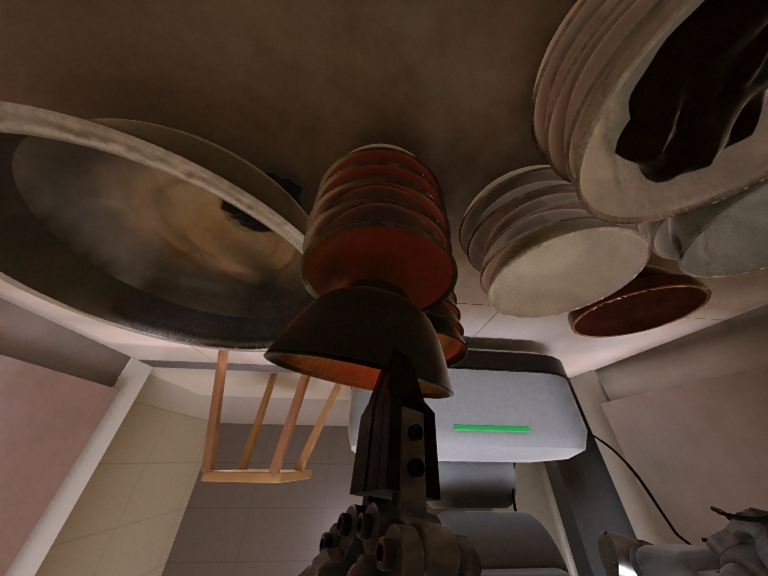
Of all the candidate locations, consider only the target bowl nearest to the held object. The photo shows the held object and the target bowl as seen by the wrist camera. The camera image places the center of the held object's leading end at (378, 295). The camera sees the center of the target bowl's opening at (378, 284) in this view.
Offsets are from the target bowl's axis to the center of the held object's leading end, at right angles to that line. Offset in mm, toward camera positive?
-6 mm
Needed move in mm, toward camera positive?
6 mm
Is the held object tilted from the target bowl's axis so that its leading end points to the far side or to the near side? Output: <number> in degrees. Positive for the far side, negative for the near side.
-6
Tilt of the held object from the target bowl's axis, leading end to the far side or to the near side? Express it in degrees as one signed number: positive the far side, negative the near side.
-6
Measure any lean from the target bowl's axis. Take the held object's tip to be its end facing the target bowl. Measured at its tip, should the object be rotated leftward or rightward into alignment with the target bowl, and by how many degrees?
Leftward, 10°
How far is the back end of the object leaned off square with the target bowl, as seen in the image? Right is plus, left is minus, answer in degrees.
-10°
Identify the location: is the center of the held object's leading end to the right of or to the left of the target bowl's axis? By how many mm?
Right, 1 mm
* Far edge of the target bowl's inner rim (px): (377, 319)
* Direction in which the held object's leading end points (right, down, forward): [0.19, -0.85, 0.49]
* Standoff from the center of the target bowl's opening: 8 mm
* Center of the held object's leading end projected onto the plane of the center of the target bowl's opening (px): (379, 288)
